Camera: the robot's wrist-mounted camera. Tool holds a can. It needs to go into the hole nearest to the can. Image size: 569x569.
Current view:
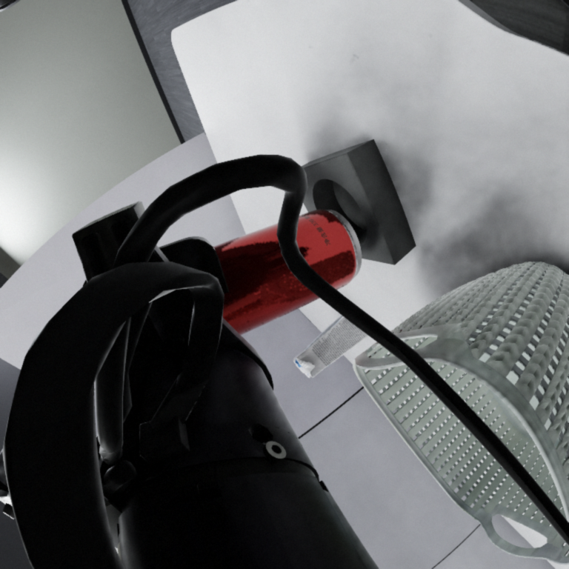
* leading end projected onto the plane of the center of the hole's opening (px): (358,229)
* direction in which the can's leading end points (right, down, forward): [0.87, -0.38, 0.31]
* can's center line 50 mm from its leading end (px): (277,269)
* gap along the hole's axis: 21.1 mm
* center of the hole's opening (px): (338,213)
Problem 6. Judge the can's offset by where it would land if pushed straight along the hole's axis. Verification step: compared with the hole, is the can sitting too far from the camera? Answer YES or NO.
NO
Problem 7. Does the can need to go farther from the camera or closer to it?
Farther from the camera, by 11.1 mm.
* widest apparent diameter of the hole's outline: 77 px
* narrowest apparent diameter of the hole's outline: 38 px
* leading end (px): (338,244)
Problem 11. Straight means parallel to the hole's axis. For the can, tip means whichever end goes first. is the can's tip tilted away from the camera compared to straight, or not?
yes
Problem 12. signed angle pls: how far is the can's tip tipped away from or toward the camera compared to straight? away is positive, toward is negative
+5°
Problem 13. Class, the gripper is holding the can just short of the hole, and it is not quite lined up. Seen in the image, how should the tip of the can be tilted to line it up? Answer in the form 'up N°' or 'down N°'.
up 12°
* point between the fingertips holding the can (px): (181,303)
